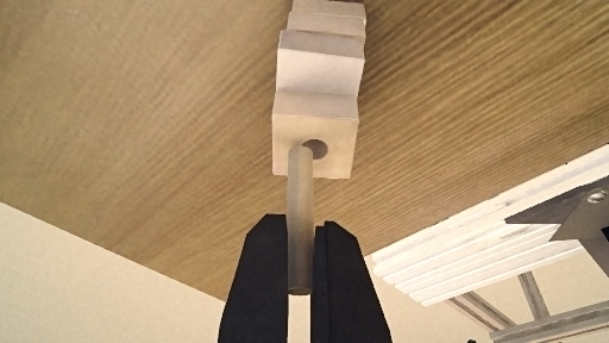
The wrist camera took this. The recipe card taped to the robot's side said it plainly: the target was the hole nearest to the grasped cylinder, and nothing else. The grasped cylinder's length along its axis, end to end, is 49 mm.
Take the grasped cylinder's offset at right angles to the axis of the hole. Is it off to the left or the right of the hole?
left

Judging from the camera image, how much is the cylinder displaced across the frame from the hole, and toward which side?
5 mm toward the left

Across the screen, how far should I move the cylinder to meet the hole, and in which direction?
5 mm to the right

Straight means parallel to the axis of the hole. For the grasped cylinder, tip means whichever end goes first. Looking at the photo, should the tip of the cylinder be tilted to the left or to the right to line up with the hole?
To the right.

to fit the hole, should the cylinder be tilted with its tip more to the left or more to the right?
right

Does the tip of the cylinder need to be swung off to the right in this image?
Yes.

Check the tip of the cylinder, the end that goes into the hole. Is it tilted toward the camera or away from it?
Toward the camera

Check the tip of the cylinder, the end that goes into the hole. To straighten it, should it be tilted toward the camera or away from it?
Away from it

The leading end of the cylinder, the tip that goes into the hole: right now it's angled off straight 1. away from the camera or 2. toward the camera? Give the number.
2
